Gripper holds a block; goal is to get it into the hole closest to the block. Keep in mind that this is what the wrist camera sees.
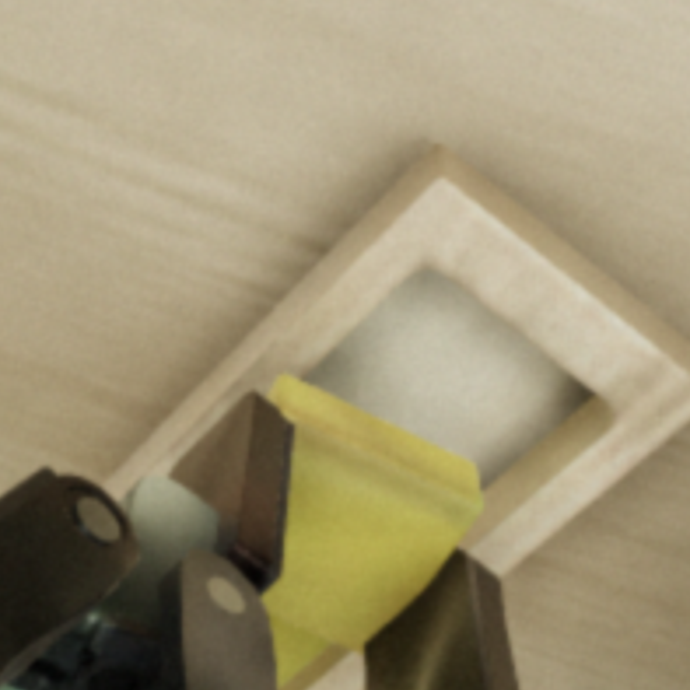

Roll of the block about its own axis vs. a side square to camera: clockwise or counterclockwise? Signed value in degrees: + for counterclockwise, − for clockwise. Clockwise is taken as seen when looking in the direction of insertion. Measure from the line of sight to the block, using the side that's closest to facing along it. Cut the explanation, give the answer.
-29

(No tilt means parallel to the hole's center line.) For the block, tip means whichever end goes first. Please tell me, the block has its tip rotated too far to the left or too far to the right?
Too far to the left.

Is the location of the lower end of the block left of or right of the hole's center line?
left

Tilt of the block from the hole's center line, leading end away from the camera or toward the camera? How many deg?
0 degrees

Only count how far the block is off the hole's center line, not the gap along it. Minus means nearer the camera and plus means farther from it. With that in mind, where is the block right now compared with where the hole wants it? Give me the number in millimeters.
+7 mm

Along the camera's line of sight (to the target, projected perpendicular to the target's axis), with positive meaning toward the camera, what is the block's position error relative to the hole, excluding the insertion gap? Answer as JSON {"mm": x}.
{"mm": -7}

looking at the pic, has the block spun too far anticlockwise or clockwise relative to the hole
anticlockwise

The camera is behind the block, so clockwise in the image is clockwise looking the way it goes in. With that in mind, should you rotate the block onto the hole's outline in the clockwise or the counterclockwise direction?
Rotate it in the clockwise direction.

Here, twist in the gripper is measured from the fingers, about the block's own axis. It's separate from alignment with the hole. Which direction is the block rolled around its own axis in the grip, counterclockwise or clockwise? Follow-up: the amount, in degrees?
counterclockwise, 13 degrees
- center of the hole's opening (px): (435, 422)
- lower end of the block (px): (328, 495)
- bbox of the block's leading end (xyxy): [183, 368, 478, 614]
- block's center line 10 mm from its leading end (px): (328, 537)
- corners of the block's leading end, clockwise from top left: (281, 368), (478, 462), (371, 614), (183, 527)
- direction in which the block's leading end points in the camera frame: [0.08, -0.38, 0.92]
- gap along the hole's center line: 10 mm
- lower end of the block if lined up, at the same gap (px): (437, 459)
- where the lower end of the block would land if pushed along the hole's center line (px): (330, 457)
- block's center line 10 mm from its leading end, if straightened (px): (324, 538)
